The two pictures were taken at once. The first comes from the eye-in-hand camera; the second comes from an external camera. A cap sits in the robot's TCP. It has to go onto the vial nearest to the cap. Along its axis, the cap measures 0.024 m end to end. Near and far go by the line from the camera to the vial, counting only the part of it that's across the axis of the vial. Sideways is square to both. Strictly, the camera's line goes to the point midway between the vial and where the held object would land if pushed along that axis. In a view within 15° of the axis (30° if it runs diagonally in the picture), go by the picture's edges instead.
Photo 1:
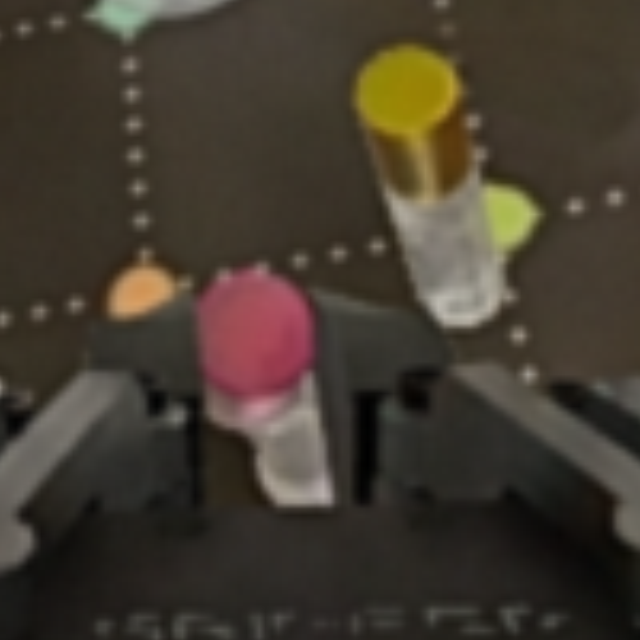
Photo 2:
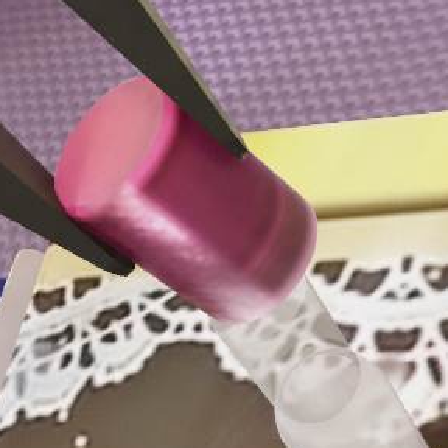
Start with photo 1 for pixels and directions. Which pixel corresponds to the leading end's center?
[246, 370]
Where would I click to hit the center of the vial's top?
[273, 392]
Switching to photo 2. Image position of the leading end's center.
[257, 258]
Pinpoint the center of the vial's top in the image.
[255, 295]
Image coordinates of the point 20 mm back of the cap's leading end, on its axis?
[133, 161]
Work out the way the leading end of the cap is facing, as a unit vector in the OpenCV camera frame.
[0.62, 0.46, 0.63]
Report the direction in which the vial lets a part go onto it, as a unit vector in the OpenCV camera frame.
[0.36, 0.50, 0.79]
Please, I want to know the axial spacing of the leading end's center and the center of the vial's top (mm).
6.3 mm
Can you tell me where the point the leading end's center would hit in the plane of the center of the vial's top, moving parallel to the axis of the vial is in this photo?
[277, 287]
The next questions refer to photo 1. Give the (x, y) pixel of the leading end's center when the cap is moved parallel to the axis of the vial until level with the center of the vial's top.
[255, 387]
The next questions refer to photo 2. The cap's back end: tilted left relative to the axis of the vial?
yes
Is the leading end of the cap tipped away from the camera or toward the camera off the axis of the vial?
toward
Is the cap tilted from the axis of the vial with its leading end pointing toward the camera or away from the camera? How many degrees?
toward, 10.7°
